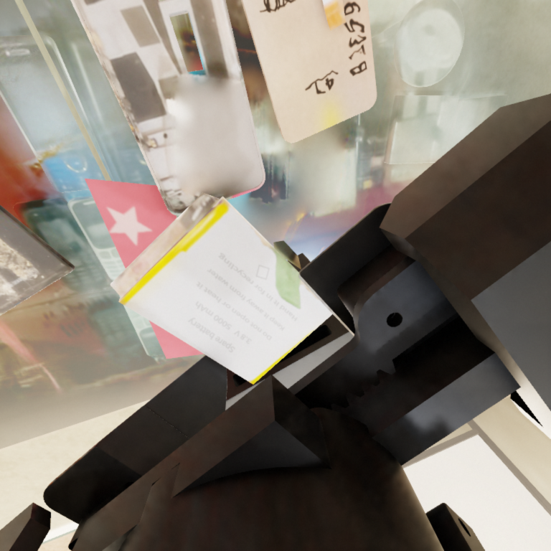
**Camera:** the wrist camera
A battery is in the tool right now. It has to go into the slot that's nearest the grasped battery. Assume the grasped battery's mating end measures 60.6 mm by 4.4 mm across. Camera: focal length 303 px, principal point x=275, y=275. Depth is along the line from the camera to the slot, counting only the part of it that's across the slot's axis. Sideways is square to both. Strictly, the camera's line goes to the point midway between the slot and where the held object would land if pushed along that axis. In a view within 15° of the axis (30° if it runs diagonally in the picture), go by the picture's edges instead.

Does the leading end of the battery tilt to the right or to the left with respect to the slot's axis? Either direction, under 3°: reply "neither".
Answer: right
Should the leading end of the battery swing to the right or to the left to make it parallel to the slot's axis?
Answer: left
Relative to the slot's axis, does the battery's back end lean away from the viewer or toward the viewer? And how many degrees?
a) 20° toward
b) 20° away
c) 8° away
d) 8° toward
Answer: c
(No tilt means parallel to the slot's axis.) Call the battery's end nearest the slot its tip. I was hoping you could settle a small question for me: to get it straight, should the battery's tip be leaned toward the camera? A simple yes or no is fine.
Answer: No
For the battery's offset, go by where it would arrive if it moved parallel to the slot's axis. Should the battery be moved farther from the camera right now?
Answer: Yes
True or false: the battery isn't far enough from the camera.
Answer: True
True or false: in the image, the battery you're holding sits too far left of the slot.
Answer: False
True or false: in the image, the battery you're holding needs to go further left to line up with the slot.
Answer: True
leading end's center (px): x=293, y=347
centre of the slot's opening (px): x=282, y=354
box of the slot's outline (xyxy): [232, 323, 332, 387]
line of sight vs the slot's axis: 38°
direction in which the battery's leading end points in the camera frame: [0.63, 0.59, 0.50]
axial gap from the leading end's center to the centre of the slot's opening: 16 mm
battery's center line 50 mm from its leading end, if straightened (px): x=259, y=281
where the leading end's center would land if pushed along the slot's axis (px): x=301, y=363
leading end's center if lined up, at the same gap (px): x=273, y=338
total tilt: 20°
